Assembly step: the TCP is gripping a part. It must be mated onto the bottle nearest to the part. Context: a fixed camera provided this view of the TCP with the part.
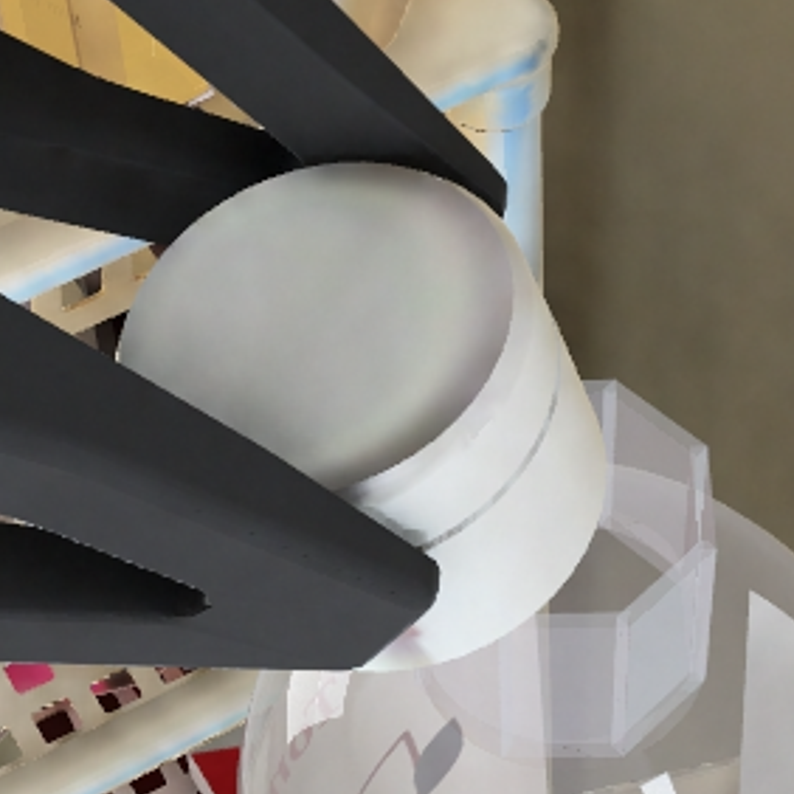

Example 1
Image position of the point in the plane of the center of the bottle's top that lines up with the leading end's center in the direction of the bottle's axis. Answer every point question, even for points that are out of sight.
(410, 540)

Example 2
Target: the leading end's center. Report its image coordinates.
(408, 491)

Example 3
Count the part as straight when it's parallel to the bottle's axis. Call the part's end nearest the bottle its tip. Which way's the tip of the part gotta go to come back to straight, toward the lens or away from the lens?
Toward

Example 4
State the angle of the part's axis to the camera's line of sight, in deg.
36 degrees

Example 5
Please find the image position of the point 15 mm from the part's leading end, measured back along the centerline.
(356, 385)

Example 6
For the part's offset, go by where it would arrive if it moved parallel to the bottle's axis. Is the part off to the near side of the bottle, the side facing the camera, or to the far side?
near

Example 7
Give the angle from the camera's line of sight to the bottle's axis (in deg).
36 degrees

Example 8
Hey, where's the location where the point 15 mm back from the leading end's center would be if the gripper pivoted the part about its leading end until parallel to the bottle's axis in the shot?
(401, 373)

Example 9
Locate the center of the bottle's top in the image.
(559, 498)

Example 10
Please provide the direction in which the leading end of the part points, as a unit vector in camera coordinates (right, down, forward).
[0.25, 0.58, 0.78]

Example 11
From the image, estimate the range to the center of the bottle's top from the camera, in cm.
20.9 cm

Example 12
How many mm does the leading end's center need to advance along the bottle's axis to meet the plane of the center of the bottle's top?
6.7 mm
